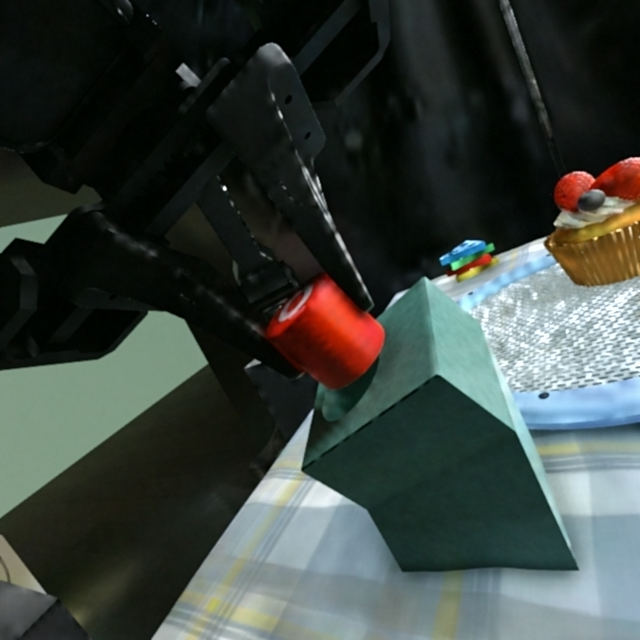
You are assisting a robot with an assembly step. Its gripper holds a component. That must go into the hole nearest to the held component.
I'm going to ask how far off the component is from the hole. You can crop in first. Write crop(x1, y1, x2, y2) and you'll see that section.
crop(260, 230, 480, 450)
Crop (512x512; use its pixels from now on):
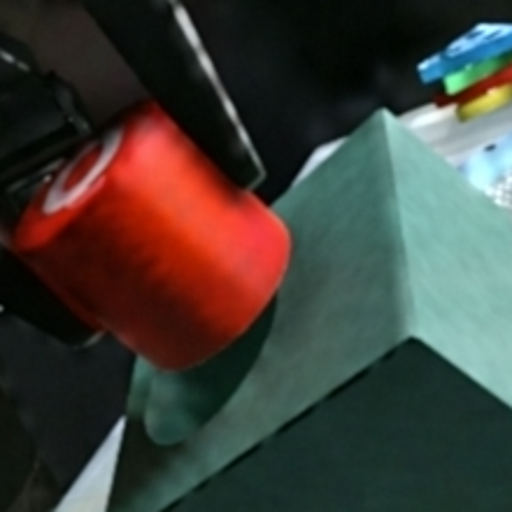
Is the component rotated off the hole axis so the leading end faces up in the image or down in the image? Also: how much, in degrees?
7° down
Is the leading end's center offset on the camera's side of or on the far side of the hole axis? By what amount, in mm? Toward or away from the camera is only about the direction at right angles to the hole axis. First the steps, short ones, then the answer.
Leading end at [216, 294], hole at [208, 352]
Gap along the axis ≈ 6.0 mm
Pushed straight in, it lands at [246, 315]
Its miss has a component of 10.8 px towards the camera
Scale that way ≈ 2.56 px/mm
Offset = 10.8 / 2.56 = 4.2 mm
Answer: 4.2 mm to the camera's side
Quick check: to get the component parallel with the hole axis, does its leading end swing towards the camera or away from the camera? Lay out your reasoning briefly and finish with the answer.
Leading end at [216, 294]
20 mm back along its center line: [125, 211]
If it were straight, that would be at [113, 221]
The difference has a component of 2.4 px towards the camera
At about 1.62 px/mm, that's 2.4 / 1.62 = 1.5 mm
Its rear end leans asin(1.5 / 20) = 4° that way, so its leading end points away from the camera
Answer: Towards
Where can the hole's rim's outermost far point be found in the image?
[179, 329]
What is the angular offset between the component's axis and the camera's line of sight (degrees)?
65
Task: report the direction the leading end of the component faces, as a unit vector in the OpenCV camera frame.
[0.70, 0.65, 0.31]
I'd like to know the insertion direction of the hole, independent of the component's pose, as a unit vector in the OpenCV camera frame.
[0.79, 0.57, 0.25]
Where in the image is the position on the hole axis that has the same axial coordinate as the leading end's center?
[179, 332]
